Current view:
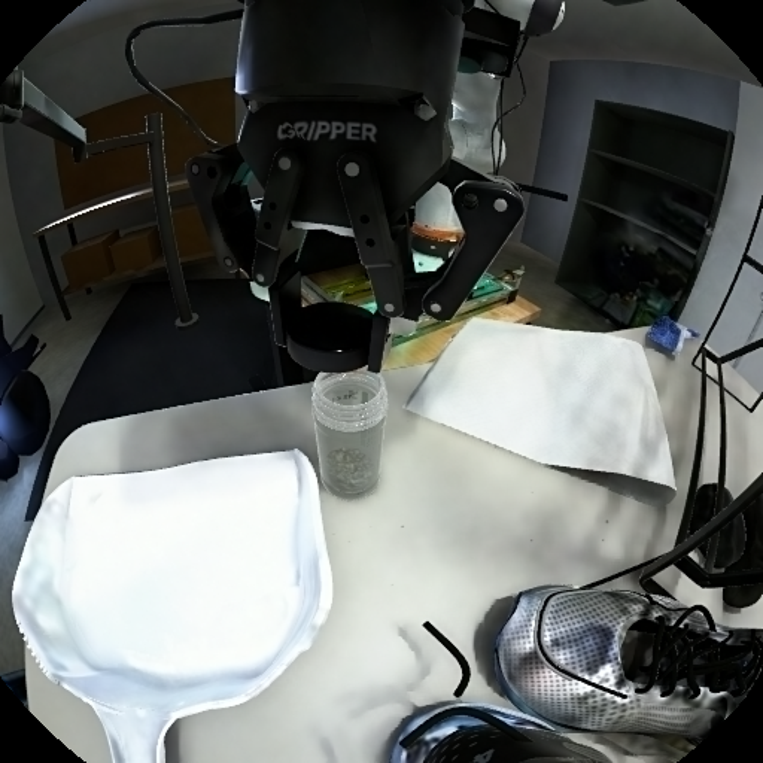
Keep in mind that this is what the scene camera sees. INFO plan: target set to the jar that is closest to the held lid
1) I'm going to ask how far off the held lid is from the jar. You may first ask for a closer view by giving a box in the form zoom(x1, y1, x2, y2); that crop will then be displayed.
zoom(260, 230, 450, 420)
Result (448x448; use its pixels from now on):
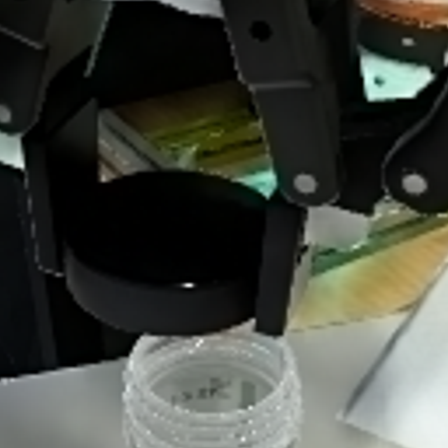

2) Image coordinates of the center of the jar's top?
(212, 360)

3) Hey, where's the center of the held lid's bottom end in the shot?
(174, 267)

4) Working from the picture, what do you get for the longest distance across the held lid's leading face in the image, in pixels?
215 px

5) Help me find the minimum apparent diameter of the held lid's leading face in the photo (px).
126 px

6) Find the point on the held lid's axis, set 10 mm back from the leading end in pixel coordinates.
(175, 231)

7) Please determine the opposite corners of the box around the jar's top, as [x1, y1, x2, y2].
[127, 308, 297, 420]

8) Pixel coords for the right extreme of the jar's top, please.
(297, 358)

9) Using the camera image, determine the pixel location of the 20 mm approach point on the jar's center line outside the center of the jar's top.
(212, 296)

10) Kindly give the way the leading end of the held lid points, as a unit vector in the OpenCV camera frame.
[-0.11, 0.75, 0.66]

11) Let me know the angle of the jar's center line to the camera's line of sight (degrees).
49°

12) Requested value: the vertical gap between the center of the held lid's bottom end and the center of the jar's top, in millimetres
28.2 mm

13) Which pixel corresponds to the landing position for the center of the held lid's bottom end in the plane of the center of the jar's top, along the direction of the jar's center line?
(177, 360)

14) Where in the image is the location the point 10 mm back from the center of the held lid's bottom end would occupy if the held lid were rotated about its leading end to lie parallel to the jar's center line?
(173, 230)

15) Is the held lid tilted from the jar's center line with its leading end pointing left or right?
Left

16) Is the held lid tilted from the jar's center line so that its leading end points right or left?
Left
